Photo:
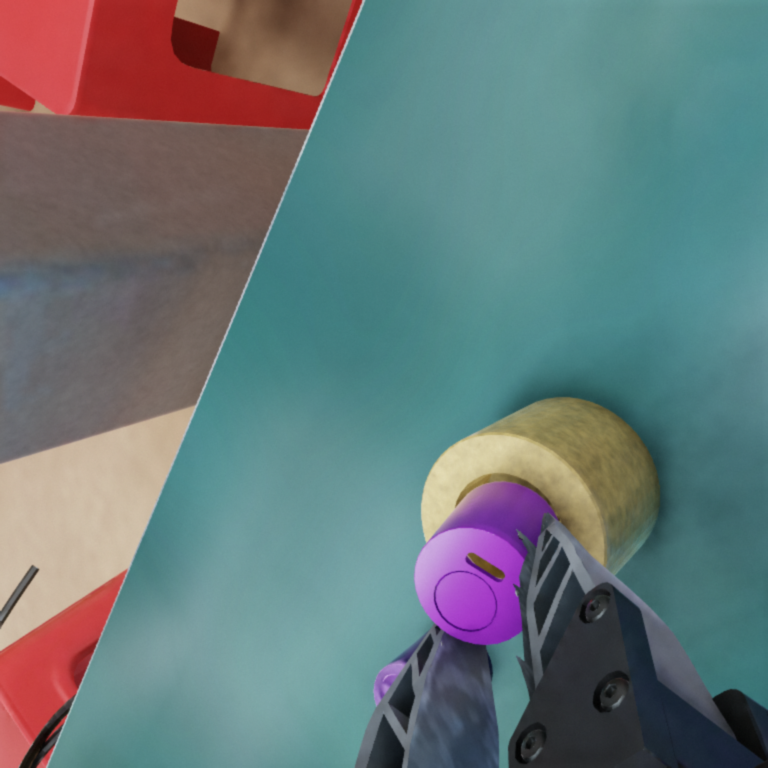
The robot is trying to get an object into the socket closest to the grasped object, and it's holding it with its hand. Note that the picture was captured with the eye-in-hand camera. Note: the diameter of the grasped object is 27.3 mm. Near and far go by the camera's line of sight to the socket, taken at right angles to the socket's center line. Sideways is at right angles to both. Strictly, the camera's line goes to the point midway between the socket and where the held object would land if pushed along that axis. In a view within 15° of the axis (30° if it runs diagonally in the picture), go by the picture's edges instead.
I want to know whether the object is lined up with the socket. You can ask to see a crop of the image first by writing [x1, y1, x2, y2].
[370, 400, 640, 670]
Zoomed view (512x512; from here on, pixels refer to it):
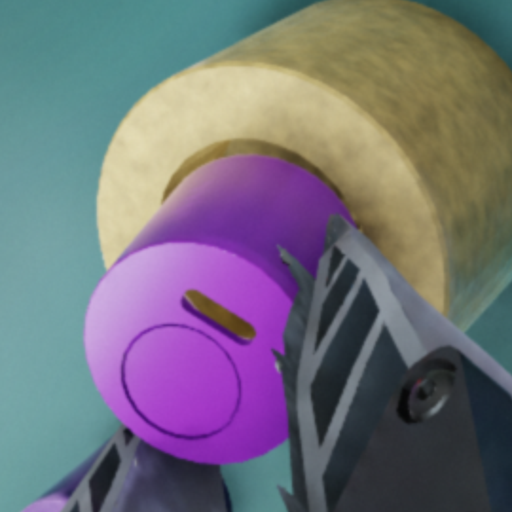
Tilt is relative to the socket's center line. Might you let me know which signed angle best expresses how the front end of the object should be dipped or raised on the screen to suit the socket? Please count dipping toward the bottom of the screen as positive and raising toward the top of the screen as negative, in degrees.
+9.0°
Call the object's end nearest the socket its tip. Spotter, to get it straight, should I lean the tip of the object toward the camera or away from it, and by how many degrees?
Toward the camera, 9.0°
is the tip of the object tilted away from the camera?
yes
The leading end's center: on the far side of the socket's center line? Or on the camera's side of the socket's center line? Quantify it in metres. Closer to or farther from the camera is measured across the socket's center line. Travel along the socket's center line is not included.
Camera's side, 0.0036 m
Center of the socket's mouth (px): (259, 250)
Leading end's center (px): (259, 252)
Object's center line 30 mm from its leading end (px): (196, 354)
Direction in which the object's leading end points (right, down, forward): [0.37, -0.22, 0.90]
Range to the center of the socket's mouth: 22.0 cm
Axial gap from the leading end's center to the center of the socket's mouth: 0.0055 m
